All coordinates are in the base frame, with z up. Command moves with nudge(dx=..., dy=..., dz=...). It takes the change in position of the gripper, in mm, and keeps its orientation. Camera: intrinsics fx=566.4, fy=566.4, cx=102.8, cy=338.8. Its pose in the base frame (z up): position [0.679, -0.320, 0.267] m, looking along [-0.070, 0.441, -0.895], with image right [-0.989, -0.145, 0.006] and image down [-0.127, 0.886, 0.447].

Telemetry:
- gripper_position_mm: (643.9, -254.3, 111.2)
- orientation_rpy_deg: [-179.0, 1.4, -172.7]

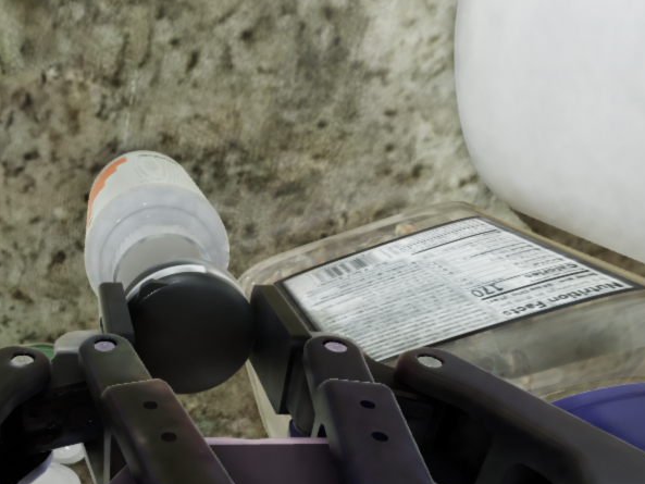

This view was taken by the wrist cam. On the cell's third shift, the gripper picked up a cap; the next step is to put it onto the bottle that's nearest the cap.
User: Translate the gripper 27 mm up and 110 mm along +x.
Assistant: nudge(dx=110.0, dy=0.0, dz=27.0)
